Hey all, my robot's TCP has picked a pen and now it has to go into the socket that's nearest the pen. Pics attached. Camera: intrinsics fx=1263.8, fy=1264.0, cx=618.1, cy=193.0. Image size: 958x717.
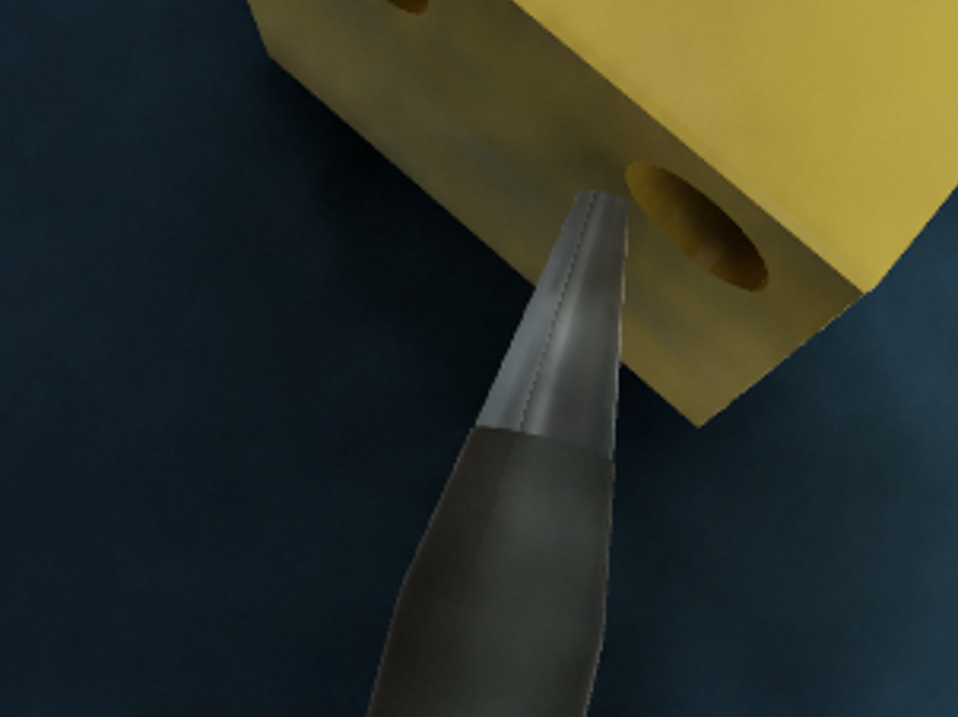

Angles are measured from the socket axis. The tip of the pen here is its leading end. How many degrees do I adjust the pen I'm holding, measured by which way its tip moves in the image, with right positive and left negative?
27°

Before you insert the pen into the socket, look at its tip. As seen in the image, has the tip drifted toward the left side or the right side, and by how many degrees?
The left side, 27 degrees

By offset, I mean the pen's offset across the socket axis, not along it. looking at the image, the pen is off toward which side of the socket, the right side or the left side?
the left side

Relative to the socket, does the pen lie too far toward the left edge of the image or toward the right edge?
It lies too far toward the left edge.
